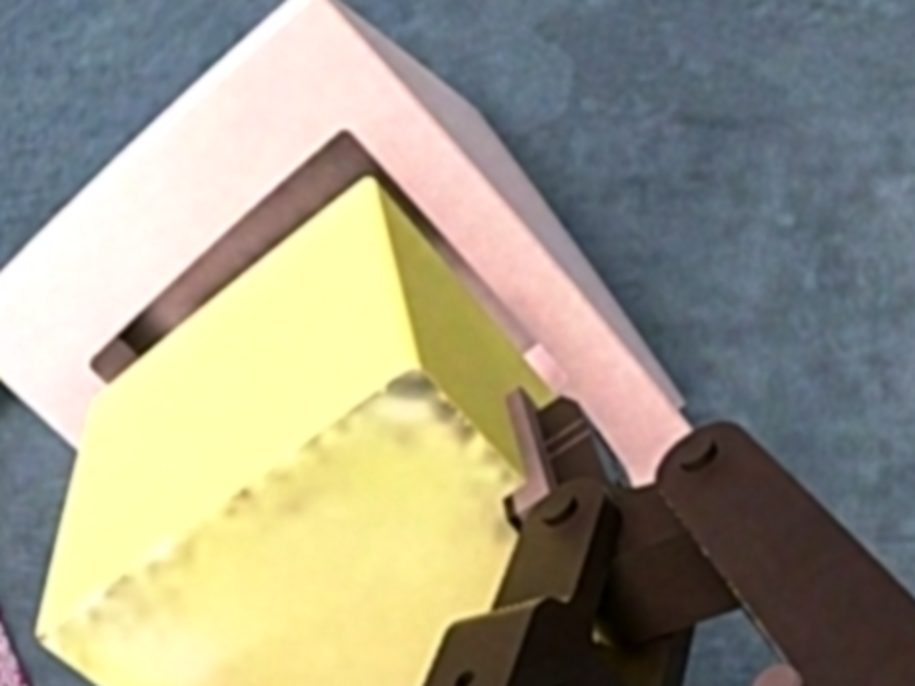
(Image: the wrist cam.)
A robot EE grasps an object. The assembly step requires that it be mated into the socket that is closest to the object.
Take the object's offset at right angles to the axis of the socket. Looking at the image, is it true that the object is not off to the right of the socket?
No

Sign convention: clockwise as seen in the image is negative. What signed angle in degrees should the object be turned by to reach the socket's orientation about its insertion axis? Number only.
2

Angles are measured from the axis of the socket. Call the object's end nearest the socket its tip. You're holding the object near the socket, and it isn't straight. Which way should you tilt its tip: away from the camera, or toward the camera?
away

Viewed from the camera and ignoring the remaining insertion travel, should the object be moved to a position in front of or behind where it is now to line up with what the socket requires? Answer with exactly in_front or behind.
in_front
